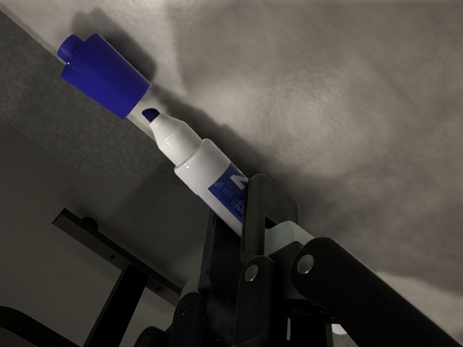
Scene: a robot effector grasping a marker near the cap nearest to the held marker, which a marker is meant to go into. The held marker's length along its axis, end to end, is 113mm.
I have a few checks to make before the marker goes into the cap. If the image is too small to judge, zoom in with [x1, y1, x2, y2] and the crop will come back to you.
[100, 60, 240, 200]
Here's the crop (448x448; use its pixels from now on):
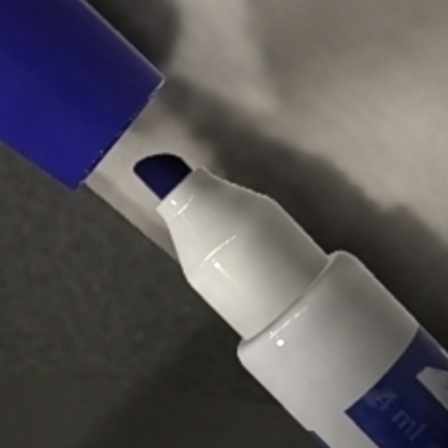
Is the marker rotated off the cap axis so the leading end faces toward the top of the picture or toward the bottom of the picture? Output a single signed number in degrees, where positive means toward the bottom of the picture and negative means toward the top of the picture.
-7
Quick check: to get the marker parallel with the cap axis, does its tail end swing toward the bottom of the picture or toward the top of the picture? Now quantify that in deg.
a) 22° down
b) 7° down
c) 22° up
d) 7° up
d
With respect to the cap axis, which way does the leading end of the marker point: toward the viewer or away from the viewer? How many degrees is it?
3° away
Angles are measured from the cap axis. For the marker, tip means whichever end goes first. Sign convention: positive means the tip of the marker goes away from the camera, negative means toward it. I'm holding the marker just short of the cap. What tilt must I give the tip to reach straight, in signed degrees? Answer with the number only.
-3
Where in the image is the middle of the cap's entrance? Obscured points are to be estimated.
(120, 134)
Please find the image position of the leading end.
(141, 158)
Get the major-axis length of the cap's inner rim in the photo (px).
127
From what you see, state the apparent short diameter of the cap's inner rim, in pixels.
3
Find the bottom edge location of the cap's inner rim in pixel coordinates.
(80, 184)
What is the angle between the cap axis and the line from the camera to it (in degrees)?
89
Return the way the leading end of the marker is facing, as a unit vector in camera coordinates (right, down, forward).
[-0.68, -0.71, -0.21]
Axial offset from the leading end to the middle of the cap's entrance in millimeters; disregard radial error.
3.2 mm
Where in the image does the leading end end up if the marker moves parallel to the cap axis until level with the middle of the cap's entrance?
(116, 139)
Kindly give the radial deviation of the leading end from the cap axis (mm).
0.6
